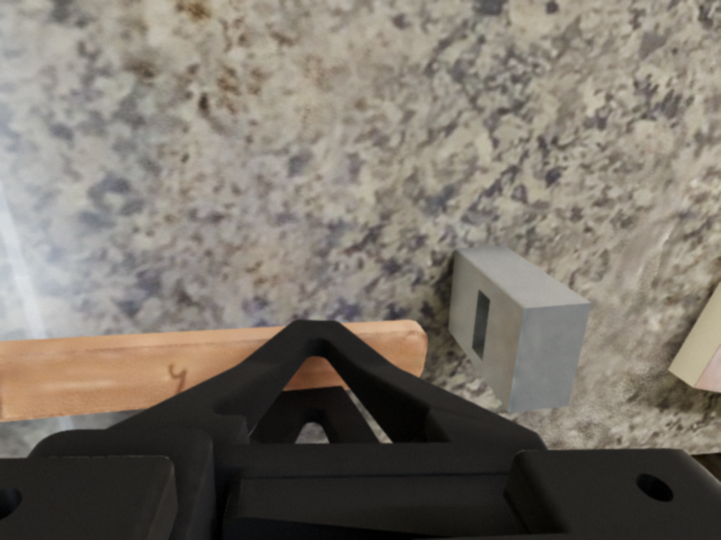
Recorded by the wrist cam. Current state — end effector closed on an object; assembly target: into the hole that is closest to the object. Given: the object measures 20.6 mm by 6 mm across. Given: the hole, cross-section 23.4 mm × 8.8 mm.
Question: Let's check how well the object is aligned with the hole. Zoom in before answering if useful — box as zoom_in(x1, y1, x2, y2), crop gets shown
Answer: zoom_in(280, 200, 580, 500)
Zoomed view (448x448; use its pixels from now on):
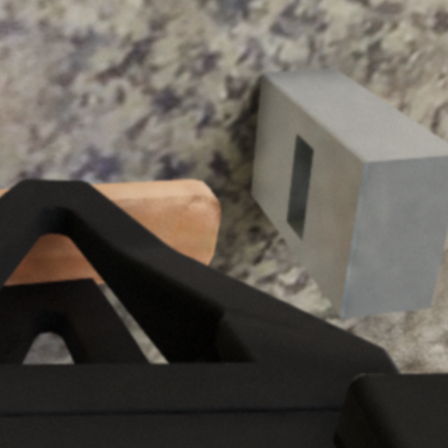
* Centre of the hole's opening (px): [299, 187]
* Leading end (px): [212, 226]
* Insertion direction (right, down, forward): [0.99, -0.06, 0.16]
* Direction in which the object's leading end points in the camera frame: [0.96, -0.02, 0.26]
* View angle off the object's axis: 67°
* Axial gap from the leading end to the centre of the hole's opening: 22.5 mm
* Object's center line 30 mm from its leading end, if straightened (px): [74, 239]
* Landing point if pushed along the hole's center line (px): [309, 216]

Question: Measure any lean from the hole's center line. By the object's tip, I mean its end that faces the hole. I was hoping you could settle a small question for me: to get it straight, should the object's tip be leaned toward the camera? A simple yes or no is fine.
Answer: Yes

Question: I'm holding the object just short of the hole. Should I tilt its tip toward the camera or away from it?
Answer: Toward the camera.

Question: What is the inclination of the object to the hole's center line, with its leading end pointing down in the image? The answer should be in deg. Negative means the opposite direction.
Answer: 1

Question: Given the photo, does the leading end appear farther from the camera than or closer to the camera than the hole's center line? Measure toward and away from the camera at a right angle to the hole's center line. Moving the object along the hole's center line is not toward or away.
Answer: Closer

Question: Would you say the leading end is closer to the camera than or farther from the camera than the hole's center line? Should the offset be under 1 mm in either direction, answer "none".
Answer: Closer

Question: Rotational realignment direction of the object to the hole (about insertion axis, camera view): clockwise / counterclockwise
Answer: counterclockwise
